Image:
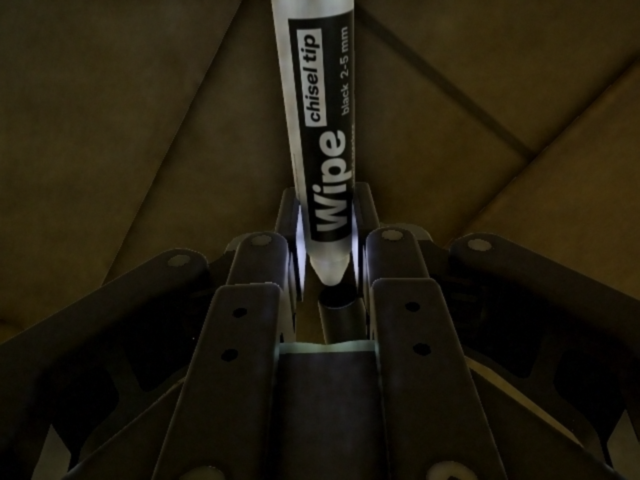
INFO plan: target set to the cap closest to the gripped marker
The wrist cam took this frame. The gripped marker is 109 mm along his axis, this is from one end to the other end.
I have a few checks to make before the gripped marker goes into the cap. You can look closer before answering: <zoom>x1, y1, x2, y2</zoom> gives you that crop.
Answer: <zoom>250, 170, 410, 330</zoom>
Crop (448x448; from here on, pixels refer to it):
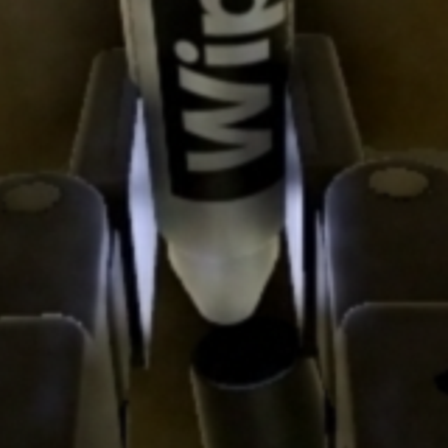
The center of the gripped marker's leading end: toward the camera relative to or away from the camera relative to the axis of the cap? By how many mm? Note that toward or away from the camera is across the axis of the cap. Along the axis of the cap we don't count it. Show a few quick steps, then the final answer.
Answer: Leading end at (227, 302), cap at (247, 349)
Gap along the axis ≈ 5.0 mm
Pushed straight in, it lands at (233, 330)
Its miss has a component of 21.2 px away from the camera
Scale that way ≈ 4.51 px/mm
Offset = 21.2 / 4.51 = 4.7 mm
Answer: away, 4.7 mm
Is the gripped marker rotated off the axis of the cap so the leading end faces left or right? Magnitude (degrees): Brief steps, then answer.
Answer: Leading end at (227, 302)
30 mm back along its center line: (215, 128)
If it were straight, that would be at (180, 110)
The difference has a component of 29.9 px right
At about 8.25 px/mm, that's 29.9 / 8.25 = 3.6 mm
Its tail end leans asin(3.6 / 30) = 7° that way, so its leading end points left
Answer: left, 7°
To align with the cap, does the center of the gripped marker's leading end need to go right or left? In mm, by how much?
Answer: right, 1.2 mm
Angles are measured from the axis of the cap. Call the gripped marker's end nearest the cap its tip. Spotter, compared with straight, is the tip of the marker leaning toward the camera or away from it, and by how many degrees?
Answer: Away from the camera, 11°
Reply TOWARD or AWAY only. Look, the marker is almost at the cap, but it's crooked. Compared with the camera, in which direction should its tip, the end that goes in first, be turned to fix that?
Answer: TOWARD
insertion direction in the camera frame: [0.21, 0.84, 0.50]
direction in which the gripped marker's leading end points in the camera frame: [0.06, 0.75, 0.65]
